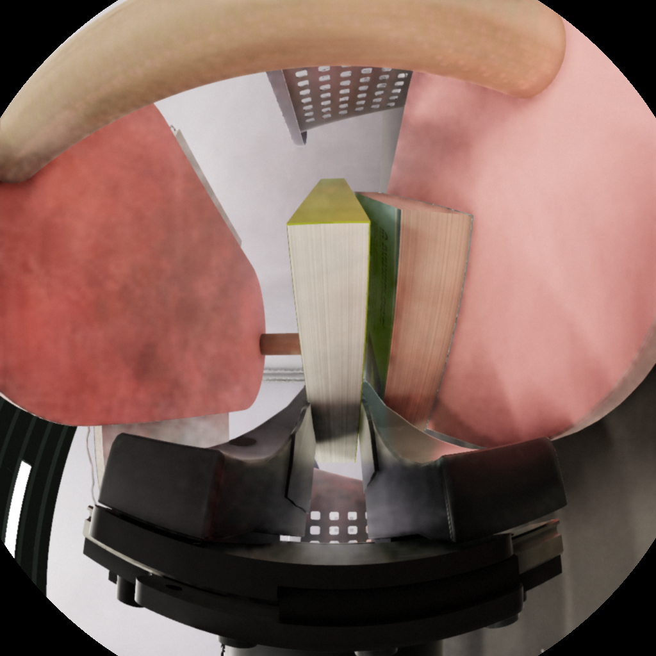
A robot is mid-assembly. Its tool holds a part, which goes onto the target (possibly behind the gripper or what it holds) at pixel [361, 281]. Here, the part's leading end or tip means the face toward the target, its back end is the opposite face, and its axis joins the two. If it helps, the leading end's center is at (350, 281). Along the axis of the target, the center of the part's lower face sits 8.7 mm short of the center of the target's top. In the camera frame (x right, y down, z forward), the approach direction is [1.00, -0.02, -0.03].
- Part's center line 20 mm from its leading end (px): (321, 281)
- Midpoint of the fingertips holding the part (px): (336, 376)
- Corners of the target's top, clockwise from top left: (351, 191), (398, 208), (372, 456), (351, 301)
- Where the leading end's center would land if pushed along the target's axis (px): (362, 281)
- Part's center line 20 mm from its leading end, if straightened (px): (321, 281)

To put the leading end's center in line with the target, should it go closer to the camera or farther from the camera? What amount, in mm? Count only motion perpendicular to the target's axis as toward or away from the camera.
Hard to tell from this view: somewhere between 7.0 mm closer and 23.0 mm farther. A closer look or another angle would help.

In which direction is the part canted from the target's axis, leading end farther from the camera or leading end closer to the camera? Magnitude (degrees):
Closer, 1°

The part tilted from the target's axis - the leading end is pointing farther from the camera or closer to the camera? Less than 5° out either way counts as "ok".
ok

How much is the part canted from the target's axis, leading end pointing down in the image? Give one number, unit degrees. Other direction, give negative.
0

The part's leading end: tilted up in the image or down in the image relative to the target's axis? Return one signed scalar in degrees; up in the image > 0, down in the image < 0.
0

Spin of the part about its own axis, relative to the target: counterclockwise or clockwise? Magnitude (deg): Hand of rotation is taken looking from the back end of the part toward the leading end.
Clockwise, 5°

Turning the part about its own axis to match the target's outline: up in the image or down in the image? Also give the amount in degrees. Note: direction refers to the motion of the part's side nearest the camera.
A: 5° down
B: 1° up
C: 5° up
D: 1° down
C
